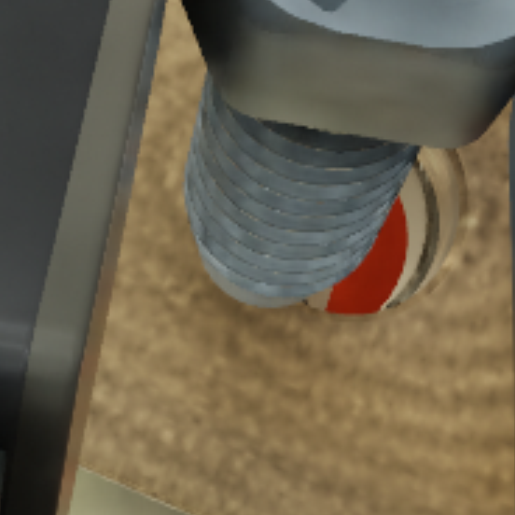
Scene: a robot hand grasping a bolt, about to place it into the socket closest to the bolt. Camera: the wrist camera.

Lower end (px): [268, 238]
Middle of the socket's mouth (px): [353, 201]
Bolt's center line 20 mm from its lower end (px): [309, 121]
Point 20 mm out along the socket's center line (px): [390, 149]
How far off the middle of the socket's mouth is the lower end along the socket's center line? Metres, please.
Can't tell exactly when looking along the axis: probably 0.000 to 0.010 m. A side view would settle it.
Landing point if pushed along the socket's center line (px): [263, 247]
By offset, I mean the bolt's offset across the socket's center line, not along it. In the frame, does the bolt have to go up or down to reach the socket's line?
It has to go up in the frame.
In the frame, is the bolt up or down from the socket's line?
It's down from the line in the frame.
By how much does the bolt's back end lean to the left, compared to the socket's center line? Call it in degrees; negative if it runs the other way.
-2
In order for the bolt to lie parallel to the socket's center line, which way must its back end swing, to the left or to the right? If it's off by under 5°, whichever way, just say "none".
none
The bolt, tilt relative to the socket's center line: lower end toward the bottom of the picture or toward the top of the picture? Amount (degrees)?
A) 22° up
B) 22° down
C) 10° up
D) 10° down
D
